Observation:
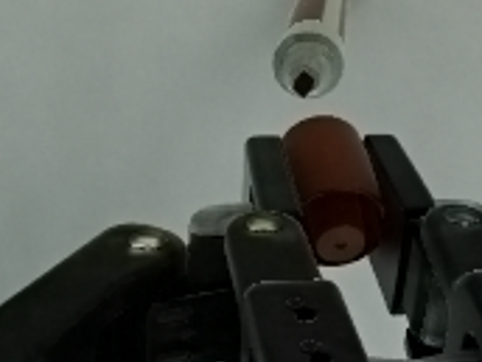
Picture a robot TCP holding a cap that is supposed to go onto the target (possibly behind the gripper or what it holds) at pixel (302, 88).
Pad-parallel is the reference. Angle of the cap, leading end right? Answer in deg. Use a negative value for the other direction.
1
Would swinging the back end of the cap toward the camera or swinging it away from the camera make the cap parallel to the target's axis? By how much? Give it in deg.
Toward, 9°
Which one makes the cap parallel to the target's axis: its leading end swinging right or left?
Right
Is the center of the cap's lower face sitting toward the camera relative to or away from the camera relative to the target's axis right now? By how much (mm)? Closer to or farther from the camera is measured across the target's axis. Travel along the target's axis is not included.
Away, 7 mm
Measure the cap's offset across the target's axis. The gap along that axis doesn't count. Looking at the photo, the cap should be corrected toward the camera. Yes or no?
Yes
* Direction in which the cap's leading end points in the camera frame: [0.00, -0.41, 0.91]
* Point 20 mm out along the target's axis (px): (294, 120)
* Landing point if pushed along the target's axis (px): (324, 120)
